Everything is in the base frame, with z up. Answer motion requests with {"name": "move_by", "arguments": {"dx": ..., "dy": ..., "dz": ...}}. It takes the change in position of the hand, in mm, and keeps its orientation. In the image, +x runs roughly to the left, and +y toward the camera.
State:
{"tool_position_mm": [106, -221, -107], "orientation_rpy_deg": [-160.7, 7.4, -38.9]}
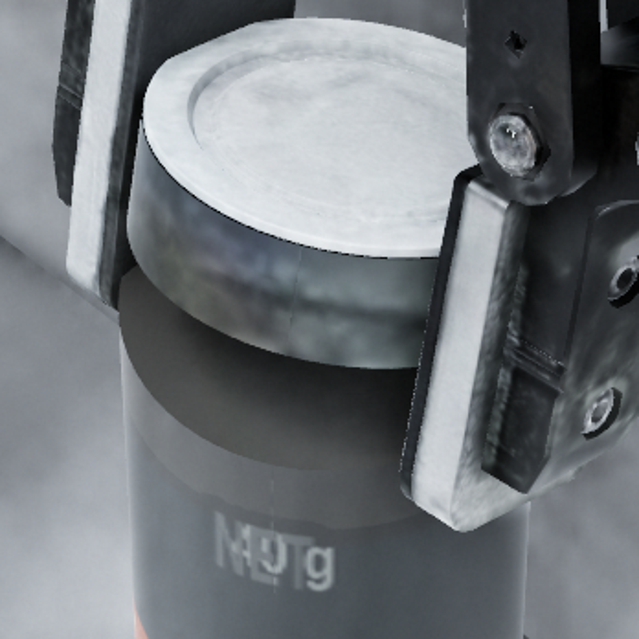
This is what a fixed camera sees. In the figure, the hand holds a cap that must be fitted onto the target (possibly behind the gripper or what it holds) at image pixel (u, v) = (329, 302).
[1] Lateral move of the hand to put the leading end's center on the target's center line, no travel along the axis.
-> {"name": "move_by", "arguments": {"dx": 1, "dy": 0, "dz": 0}}
